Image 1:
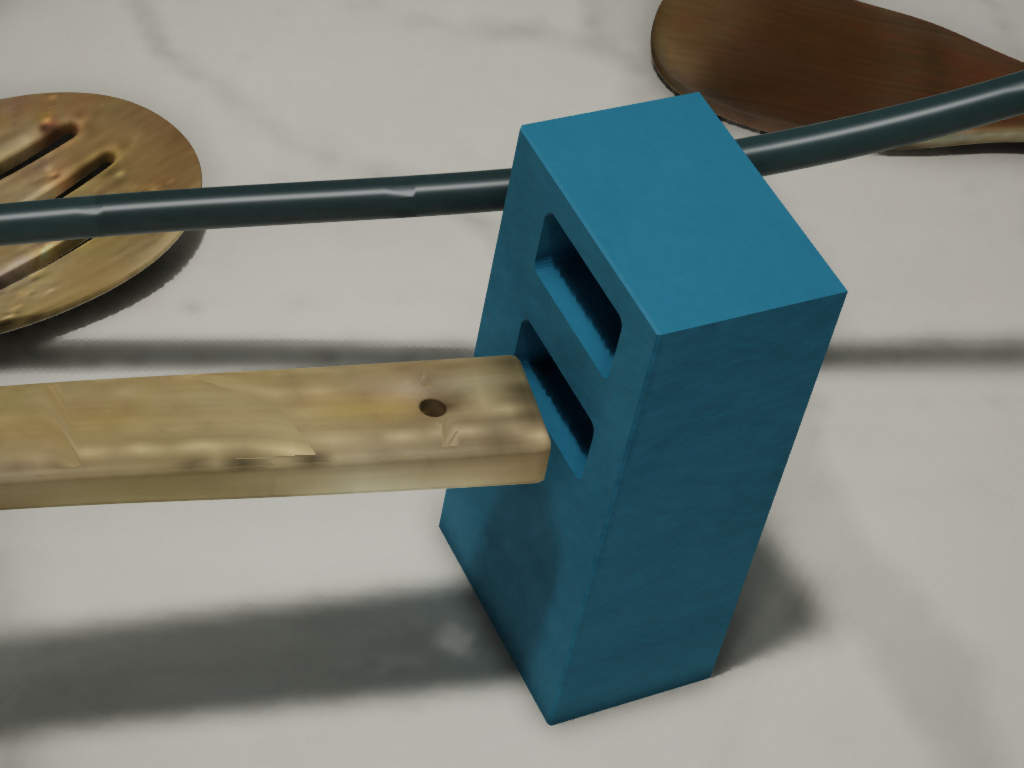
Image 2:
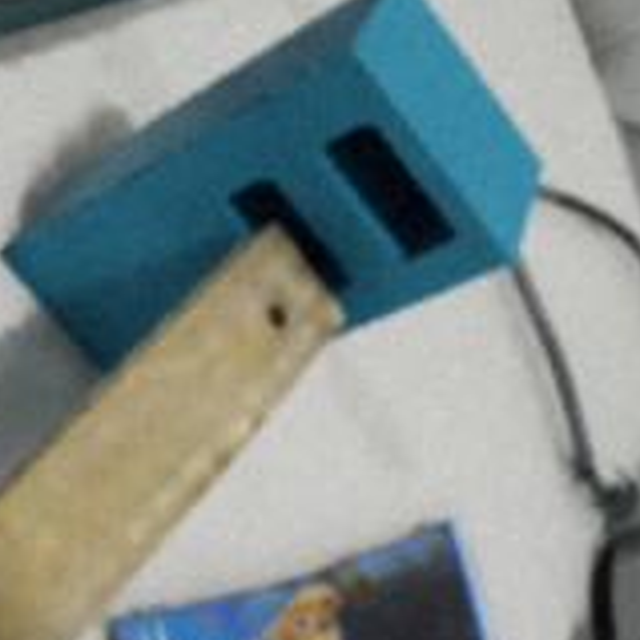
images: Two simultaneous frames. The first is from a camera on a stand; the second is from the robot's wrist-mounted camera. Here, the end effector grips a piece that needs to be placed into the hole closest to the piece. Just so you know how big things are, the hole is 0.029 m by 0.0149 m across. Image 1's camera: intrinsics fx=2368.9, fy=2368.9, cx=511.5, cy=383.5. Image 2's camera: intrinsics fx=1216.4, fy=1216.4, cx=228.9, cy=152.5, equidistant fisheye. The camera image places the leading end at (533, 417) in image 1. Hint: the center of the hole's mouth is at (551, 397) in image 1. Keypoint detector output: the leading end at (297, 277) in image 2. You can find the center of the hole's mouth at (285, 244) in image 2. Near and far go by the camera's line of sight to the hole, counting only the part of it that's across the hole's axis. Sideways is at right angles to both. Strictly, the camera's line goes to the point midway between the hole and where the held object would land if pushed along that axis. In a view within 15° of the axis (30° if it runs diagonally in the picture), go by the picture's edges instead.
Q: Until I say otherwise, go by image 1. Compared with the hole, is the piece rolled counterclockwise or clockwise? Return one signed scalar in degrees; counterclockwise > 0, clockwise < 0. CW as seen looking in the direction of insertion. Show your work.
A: Across its leading end, its midline runs from (529, 437) to (537, 396)
Matched to the hole, that would run from (528, 435) to (538, 398)
So it's rolled about 5° counterclockwise
So: +5
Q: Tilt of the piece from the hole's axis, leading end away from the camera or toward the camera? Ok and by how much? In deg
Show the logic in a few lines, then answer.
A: If it were straight, the piece would be seen about 66° from end-on
It's seen about 73° from end-on
Its rear end leans 73 - 66 = 7° away from the camera, so its leading end points toward the camera
So: Toward, 7°
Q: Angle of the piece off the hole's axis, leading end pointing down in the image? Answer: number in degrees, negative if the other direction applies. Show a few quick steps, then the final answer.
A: Leading end at (533, 417)
50 mm back along its center line: (249, 439)
If it were straight, that would be at (264, 482)
The difference has a component of 45.7 px up in the image
At about 6.0 px/mm, that's 45.7 / 6.0 = 7.6 mm
Its rear end leans asin(7.6 / 50) = 9° that way, so its leading end points down in the image
So: +9
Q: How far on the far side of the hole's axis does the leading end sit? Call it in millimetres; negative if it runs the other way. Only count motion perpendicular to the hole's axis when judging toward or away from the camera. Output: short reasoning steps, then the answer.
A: Image 1: leading end at (533, 417), hole at (551, 397)
Image 2: leading end at (297, 277), hole at (285, 244)
Let g be the gap along the axis, d the offset away from image 1's camera, and s the offset downward in image 1
s ≈ 2.6 mm
In image 1 it looks 3.9 mm out along the axis: 0.91 g + 0.41 d = 3.9
In image 2 it looks 5.3 mm across the axis (right is positive): -0.91 d + 0.41 s = 5.3
Solving: g = 6.4 mm, d = -4.7 mm
So: -4.7
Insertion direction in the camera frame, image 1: [0.89, -0.21, 0.40]
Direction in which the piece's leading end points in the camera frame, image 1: [0.96, -0.07, 0.29]
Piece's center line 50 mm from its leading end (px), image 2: (170, 411)
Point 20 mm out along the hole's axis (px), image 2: (250, 305)
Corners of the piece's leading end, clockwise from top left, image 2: (244, 239), (278, 217), (350, 315), (315, 334)
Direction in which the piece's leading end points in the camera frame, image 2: [0.46, -0.36, 0.81]
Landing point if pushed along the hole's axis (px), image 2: (307, 258)
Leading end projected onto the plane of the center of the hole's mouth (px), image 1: (565, 409)
